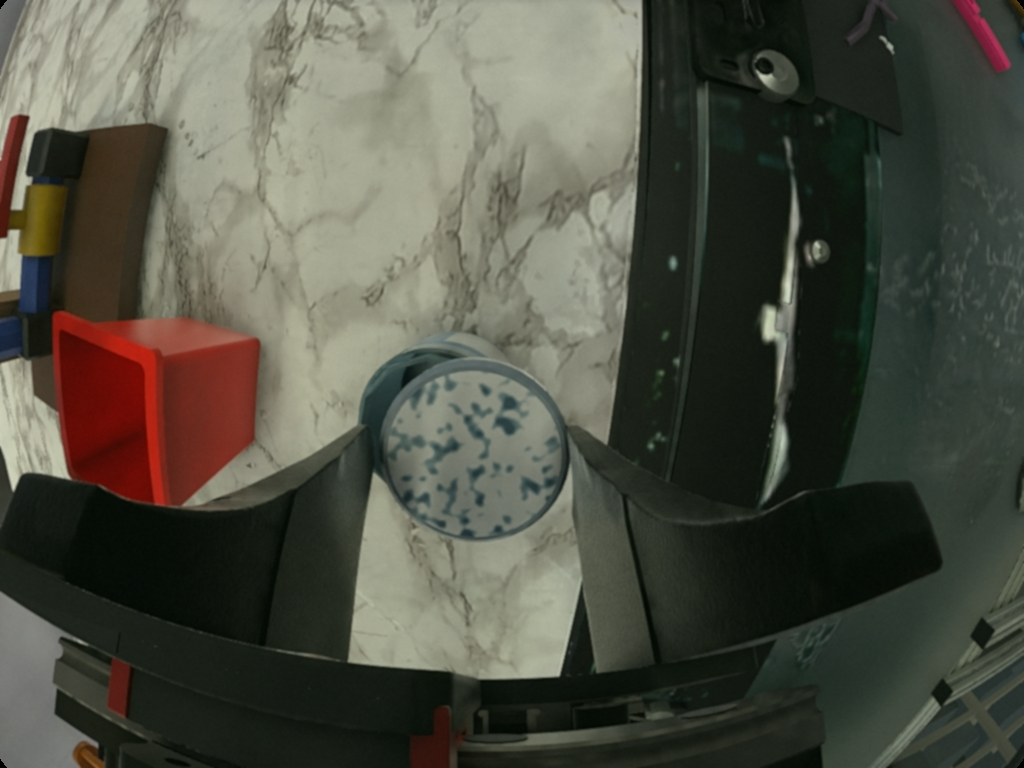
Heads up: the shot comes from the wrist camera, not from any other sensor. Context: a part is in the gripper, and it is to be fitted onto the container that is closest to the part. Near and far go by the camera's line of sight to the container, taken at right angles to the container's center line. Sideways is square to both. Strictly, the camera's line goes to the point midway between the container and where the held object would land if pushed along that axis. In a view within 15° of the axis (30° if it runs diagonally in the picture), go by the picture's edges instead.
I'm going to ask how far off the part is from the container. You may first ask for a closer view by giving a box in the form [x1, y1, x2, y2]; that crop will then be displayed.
[260, 270, 700, 710]
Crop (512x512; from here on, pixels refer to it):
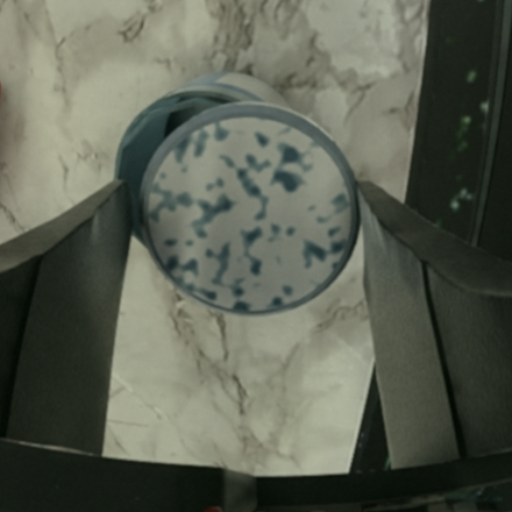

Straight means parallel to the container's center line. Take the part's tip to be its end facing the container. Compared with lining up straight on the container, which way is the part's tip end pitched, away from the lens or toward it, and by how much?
Away from the lens, 7°

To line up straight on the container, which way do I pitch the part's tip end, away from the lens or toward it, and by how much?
Toward the lens, 7°

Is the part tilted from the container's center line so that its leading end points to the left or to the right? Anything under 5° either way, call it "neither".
neither

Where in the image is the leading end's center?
[250, 208]

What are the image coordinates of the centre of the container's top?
[196, 193]

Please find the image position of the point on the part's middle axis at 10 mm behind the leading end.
[248, 218]

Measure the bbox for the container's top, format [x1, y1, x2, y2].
[112, 101, 289, 273]

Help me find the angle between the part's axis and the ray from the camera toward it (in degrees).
17

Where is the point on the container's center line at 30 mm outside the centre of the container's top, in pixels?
[170, 232]

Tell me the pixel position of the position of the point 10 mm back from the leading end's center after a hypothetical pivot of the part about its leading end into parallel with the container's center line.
[245, 221]

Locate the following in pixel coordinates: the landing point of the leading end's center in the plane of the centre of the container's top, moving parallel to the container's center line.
[252, 202]

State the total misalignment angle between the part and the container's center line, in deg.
8
